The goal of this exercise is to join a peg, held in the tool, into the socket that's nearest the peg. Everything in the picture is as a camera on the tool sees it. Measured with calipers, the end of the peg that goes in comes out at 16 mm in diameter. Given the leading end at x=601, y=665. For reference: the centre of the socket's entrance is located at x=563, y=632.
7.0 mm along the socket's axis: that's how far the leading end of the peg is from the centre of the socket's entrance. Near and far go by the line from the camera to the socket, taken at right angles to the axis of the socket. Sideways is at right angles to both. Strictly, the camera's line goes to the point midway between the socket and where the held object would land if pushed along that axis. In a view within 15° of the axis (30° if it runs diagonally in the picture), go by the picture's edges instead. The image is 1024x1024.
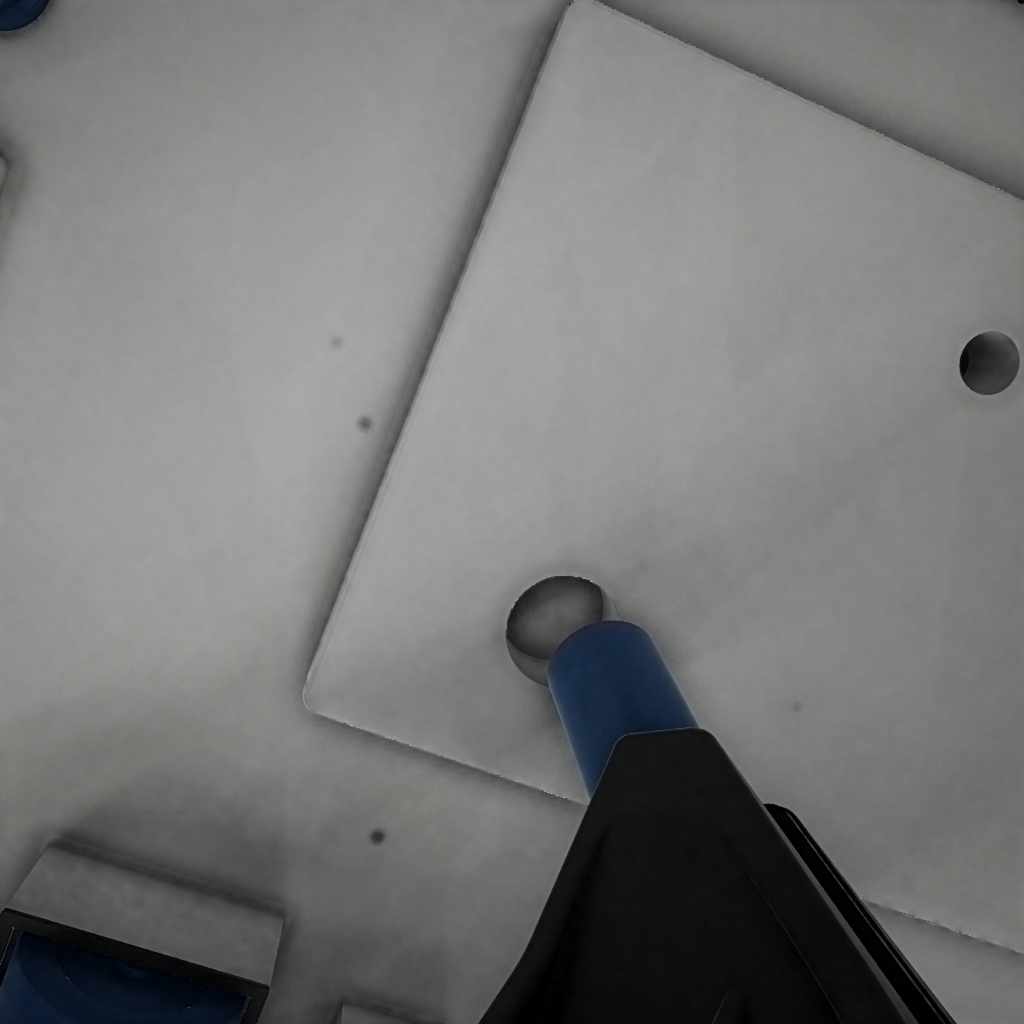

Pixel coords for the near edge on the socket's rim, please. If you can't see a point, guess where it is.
x=536, y=583
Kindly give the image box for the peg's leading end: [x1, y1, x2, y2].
[546, 618, 656, 710]
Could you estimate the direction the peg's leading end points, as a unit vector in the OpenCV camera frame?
[-0.19, -0.48, 0.86]
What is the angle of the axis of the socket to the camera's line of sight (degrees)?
18 degrees
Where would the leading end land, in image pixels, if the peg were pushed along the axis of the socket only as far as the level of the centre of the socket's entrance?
x=593, y=651
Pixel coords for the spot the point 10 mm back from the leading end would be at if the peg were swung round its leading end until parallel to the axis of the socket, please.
x=615, y=689
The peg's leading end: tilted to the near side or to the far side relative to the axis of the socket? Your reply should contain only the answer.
Near side
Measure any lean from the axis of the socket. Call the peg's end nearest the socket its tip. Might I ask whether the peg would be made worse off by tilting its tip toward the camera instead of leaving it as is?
Yes
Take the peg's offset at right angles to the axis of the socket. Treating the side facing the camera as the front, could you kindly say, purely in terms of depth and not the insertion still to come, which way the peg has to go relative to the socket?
Toward the front
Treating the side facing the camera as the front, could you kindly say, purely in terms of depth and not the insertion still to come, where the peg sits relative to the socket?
Behind it
